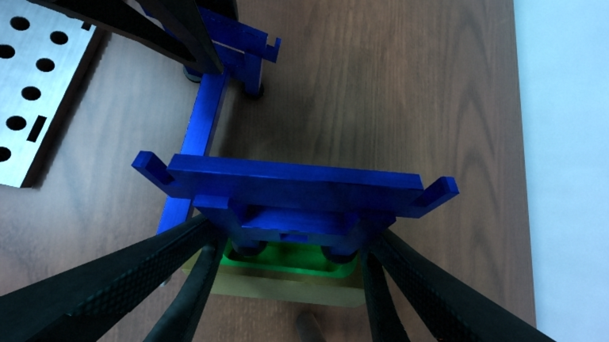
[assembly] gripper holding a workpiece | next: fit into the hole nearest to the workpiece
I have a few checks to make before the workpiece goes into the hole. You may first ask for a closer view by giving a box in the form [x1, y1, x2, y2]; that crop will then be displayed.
[140, 30, 400, 290]
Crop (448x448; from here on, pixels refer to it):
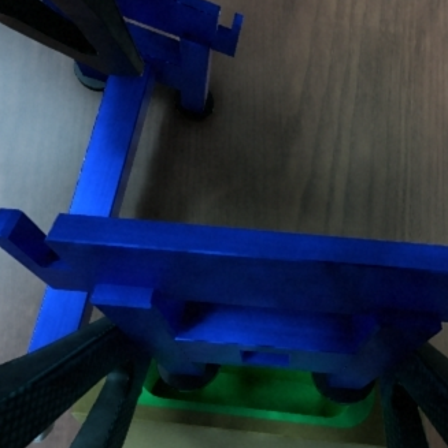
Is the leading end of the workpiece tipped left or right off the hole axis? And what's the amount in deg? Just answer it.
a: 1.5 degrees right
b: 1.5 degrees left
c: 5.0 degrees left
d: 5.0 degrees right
d
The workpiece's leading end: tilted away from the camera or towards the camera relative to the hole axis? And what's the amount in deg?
Away, 11.9 degrees
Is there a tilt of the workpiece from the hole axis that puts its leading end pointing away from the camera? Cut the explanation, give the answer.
Yes
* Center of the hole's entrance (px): [250, 371]
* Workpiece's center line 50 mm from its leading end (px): [268, 313]
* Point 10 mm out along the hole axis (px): [254, 359]
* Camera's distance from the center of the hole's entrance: 13.3 cm
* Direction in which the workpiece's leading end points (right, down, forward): [-0.05, 0.53, 0.85]
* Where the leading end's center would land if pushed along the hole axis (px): [263, 372]
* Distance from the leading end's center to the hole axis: 4.8 mm
